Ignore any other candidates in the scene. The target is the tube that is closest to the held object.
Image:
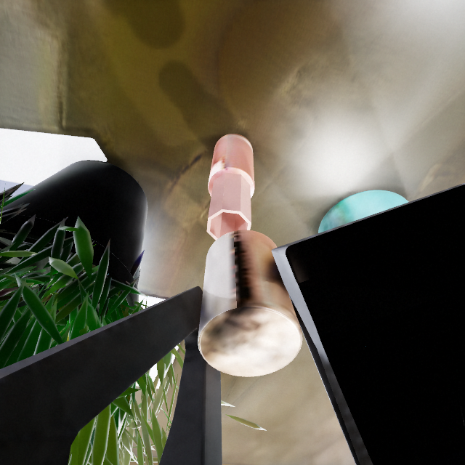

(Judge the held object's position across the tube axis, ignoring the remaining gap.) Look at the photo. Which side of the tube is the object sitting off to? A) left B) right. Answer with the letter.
B

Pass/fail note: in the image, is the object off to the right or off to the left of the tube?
Off to the right

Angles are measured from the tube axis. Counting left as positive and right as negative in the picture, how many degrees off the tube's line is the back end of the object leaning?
-2°

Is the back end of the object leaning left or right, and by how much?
Right, 2°

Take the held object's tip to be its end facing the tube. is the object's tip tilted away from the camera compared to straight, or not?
yes

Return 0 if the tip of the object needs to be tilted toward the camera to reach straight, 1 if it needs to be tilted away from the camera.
0

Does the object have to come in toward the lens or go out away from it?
out

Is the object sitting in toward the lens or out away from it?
in

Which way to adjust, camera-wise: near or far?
Far.
